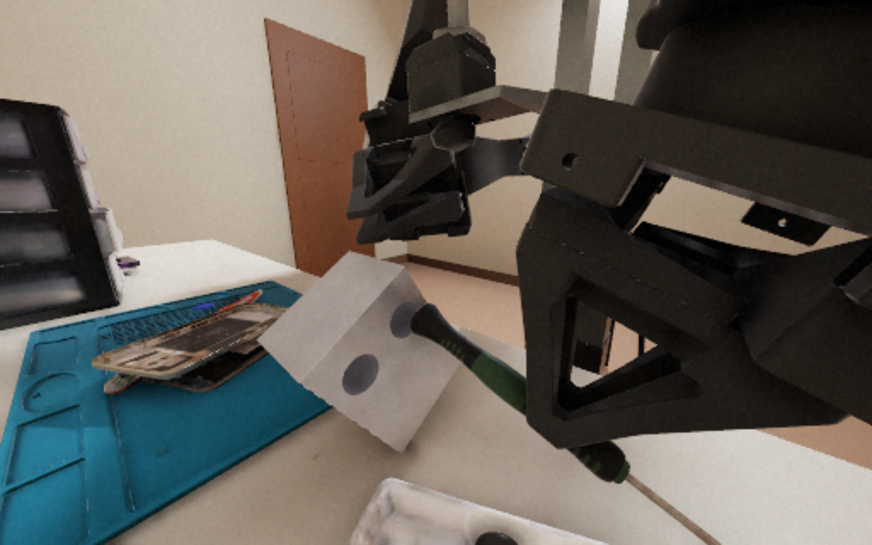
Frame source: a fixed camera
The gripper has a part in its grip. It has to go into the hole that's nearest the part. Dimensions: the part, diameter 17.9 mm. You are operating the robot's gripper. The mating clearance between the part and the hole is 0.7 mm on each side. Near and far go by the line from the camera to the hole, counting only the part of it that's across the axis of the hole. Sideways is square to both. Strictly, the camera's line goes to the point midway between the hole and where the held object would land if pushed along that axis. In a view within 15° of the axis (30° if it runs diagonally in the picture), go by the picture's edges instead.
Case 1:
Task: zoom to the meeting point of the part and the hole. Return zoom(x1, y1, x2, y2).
zoom(350, 250, 530, 430)
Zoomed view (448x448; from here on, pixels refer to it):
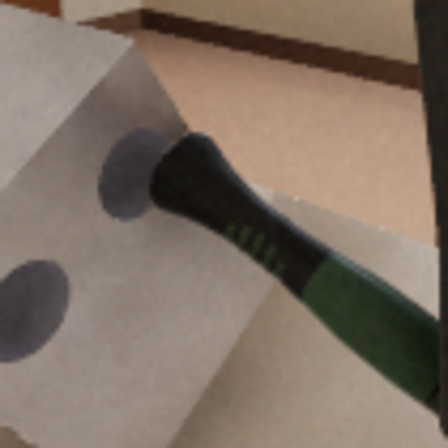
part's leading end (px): (174, 164)
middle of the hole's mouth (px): (136, 174)
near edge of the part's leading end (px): (154, 158)
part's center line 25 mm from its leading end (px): (268, 237)
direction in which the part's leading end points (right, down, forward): [-0.73, -0.48, 0.48]
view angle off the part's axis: 63°
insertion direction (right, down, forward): [-0.73, -0.19, 0.66]
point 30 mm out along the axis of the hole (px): (249, 225)
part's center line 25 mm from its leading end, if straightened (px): (268, 204)
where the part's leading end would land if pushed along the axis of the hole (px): (162, 159)
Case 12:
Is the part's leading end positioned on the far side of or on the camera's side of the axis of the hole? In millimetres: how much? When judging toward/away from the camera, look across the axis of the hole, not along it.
5.3 mm to the far side
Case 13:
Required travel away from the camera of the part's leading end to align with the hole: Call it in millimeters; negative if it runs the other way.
-5.3
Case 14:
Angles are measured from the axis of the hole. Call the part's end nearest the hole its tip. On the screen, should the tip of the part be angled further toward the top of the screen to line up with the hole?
No
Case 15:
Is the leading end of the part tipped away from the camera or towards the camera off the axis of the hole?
towards
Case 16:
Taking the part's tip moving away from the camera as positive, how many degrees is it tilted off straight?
-14°
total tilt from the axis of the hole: 19°
